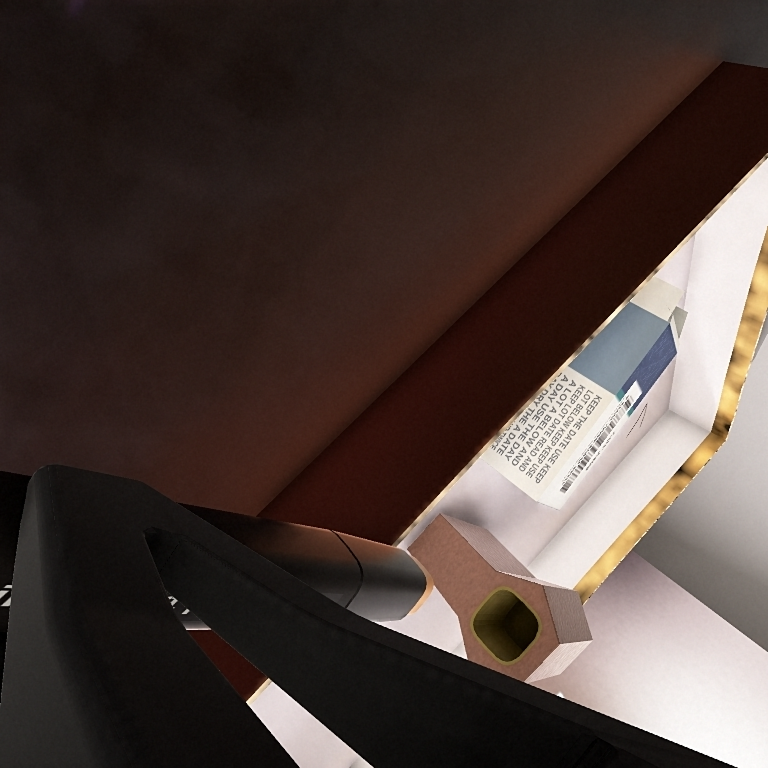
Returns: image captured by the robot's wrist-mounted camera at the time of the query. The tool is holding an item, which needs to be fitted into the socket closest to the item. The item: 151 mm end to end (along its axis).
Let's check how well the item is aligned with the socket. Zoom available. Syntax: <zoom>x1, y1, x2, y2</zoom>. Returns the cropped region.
<zoom>250, 318, 700, 768</zoom>
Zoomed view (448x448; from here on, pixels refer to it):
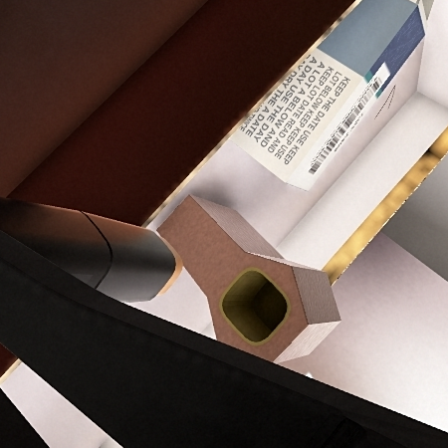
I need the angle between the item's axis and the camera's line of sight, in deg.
31 degrees
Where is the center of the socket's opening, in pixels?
[253, 305]
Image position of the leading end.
[159, 265]
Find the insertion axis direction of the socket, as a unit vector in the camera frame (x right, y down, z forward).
[0.47, 0.30, 0.83]
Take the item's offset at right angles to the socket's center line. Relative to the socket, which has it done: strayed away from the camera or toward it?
toward
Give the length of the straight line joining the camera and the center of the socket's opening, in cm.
24.4 cm
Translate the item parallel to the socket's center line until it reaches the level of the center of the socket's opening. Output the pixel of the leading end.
[286, 279]
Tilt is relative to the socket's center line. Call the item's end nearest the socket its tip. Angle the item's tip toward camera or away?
away
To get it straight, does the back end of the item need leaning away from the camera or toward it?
Toward the camera
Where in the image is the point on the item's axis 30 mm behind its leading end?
[73, 258]
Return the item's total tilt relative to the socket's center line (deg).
5 degrees
